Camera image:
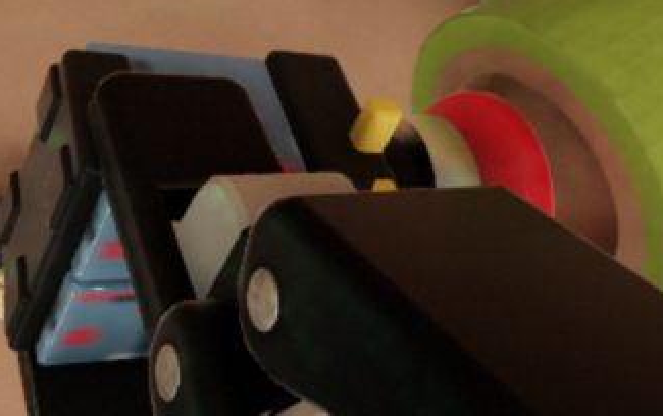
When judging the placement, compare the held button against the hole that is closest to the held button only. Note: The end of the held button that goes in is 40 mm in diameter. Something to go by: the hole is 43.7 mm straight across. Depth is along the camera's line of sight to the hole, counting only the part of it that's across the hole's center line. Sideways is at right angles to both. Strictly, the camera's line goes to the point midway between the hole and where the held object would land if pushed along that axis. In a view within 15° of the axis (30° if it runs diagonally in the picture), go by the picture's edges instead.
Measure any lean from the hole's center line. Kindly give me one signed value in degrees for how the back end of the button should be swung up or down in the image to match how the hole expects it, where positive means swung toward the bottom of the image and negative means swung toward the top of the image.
+24°
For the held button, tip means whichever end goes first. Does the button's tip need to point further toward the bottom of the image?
No
